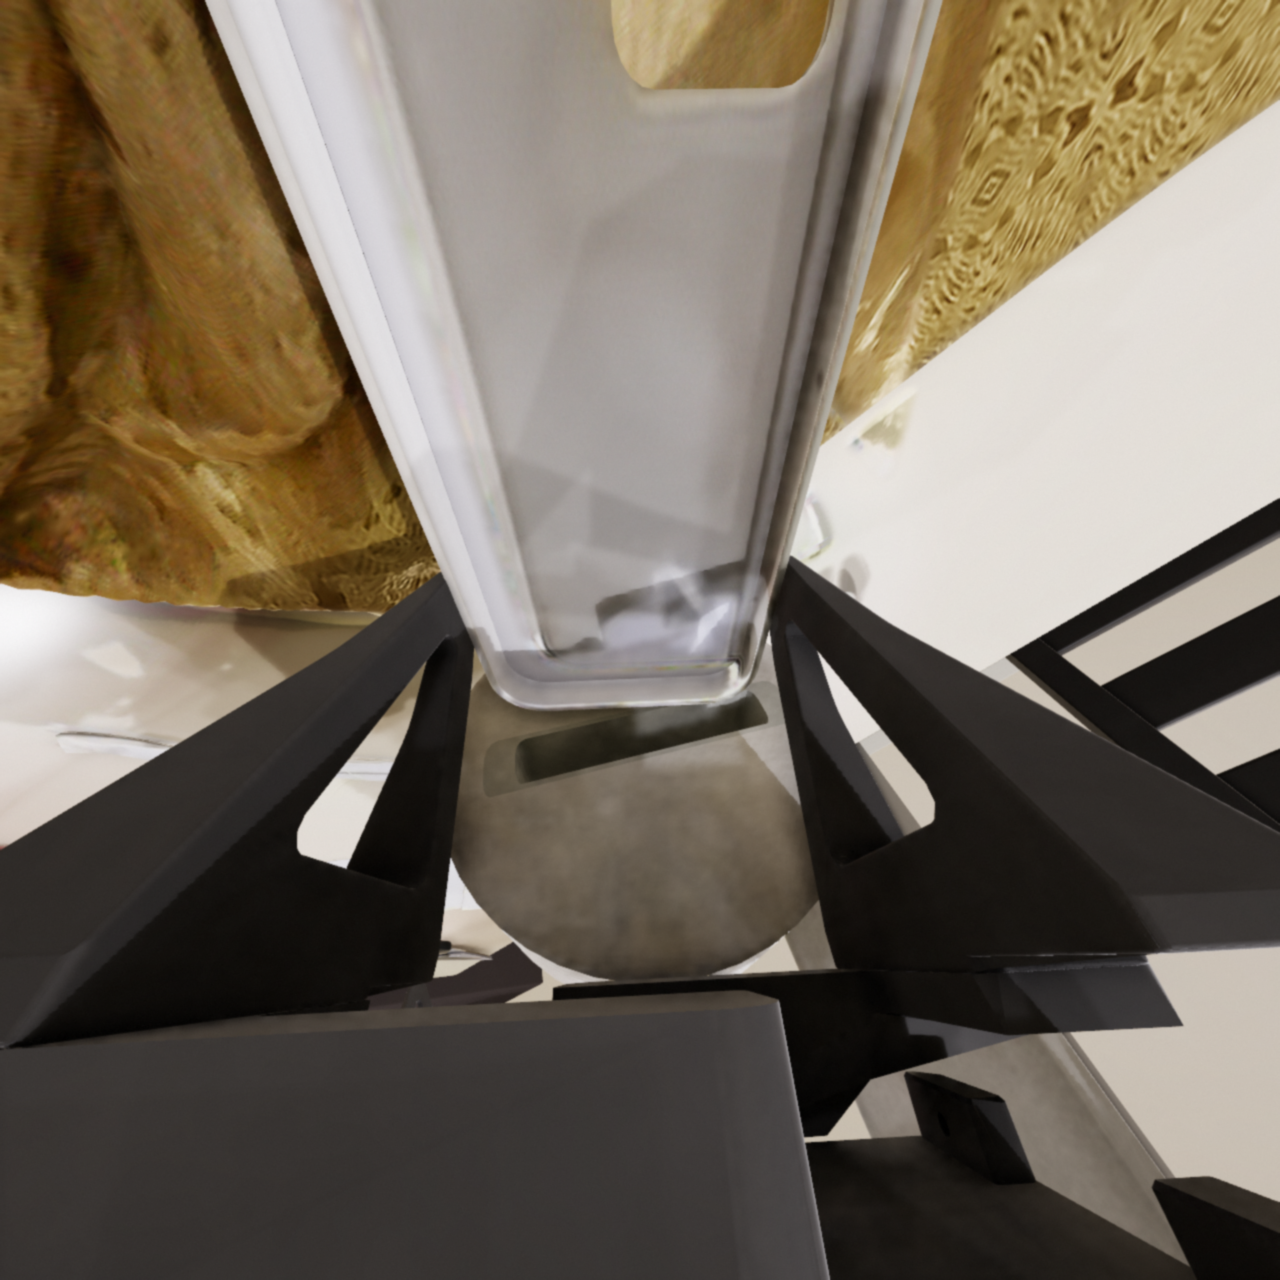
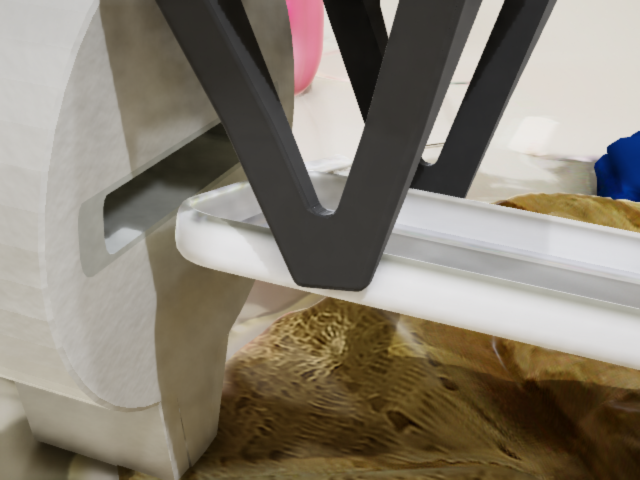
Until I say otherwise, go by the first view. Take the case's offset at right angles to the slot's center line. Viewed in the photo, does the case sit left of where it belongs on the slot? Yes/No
Yes
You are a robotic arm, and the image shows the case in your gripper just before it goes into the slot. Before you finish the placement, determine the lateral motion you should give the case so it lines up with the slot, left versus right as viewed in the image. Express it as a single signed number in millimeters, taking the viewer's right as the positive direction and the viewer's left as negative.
+5.4 mm
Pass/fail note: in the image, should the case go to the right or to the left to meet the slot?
To the right
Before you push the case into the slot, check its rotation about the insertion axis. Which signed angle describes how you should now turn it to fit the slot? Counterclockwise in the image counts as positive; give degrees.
+13°
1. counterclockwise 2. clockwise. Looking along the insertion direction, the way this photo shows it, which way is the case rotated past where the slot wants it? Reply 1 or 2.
2
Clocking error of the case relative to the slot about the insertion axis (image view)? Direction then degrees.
CW 13 deg
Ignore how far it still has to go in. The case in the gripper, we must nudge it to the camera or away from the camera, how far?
To the camera, 8.1 mm.
